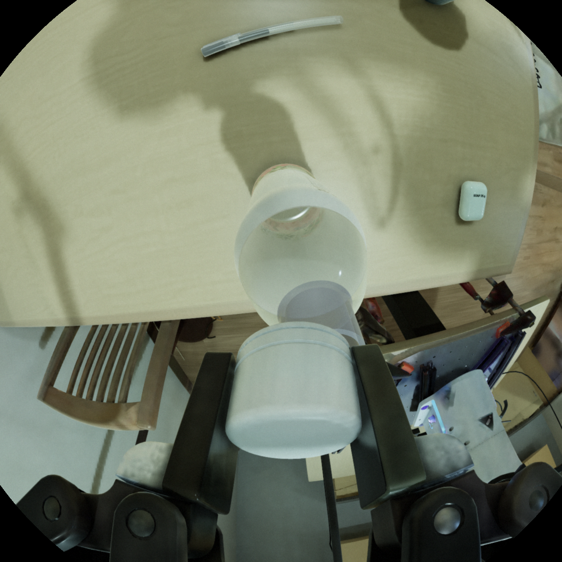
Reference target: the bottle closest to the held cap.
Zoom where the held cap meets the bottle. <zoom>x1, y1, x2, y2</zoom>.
<zoom>150, 260, 420, 530</zoom>
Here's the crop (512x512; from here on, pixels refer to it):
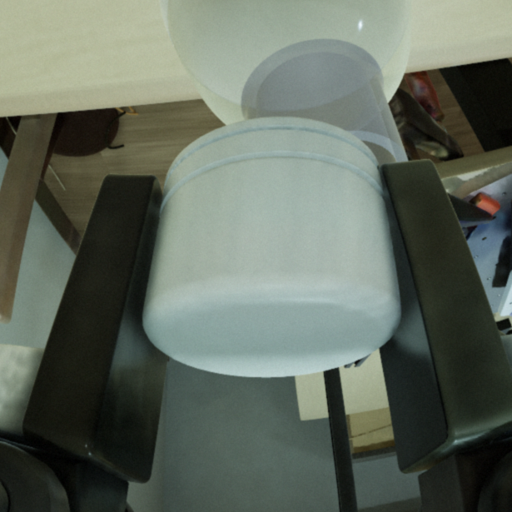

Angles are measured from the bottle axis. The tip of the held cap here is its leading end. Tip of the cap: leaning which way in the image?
Right

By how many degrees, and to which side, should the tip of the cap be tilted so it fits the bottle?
3° to the left

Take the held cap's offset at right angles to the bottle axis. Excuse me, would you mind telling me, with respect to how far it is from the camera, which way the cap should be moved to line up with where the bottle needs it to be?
Farther from the camera

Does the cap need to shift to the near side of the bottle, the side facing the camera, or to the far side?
far

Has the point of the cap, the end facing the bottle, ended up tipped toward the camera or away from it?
Away from it
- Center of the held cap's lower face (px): [273, 194]
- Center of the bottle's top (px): [331, 188]
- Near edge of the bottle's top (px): [326, 132]
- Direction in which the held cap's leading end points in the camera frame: [0.02, -0.51, 0.86]
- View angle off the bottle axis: 53 degrees
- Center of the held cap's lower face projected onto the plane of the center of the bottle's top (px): [272, 185]
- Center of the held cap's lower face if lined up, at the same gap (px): [333, 197]
